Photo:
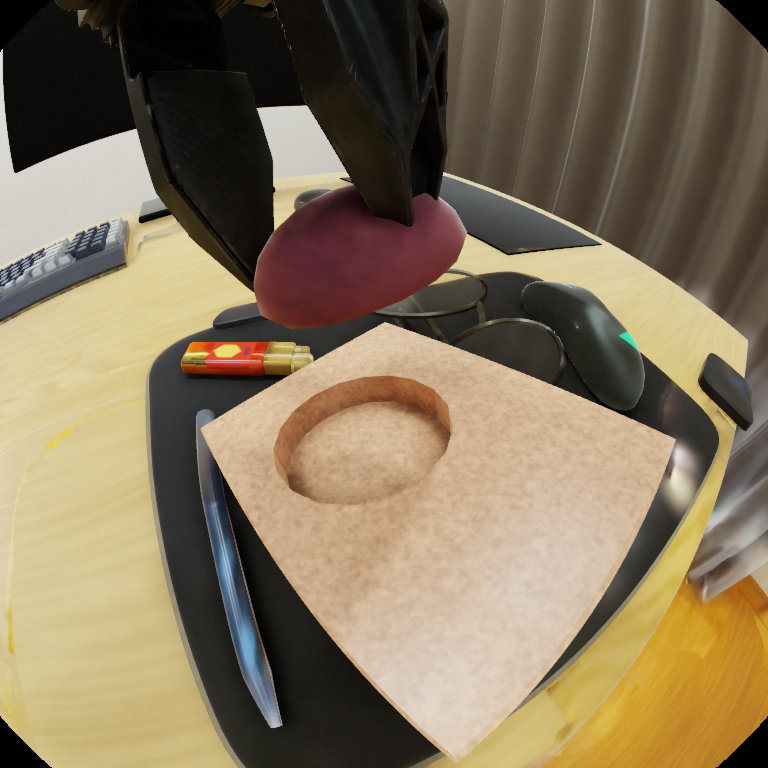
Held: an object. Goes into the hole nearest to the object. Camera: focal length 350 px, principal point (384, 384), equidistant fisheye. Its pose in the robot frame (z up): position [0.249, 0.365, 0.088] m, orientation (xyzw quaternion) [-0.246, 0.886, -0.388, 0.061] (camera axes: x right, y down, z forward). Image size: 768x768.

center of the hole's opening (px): (359, 429)
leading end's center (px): (362, 270)
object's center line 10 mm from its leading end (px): (342, 221)
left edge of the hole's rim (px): (273, 450)
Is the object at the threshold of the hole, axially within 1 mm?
no
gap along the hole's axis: 37.8 mm
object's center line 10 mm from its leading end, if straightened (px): (351, 218)
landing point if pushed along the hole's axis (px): (396, 423)
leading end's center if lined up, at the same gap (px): (315, 280)
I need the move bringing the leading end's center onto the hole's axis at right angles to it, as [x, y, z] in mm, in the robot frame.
[7.4, 4.5, -2.3]
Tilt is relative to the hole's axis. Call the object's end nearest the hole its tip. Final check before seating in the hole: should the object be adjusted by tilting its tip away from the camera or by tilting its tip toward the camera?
It should be adjusted by tilting its tip 2° toward the camera.
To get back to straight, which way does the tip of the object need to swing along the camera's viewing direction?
Toward the camera
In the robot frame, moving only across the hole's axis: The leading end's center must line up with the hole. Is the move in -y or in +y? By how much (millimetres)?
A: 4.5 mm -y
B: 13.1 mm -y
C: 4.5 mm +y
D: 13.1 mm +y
C
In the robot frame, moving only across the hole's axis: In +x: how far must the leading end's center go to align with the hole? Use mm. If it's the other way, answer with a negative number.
+7.4
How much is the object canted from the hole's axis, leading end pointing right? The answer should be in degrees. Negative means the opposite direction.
+9
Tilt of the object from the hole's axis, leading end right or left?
right
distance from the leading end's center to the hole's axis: 9.0 mm
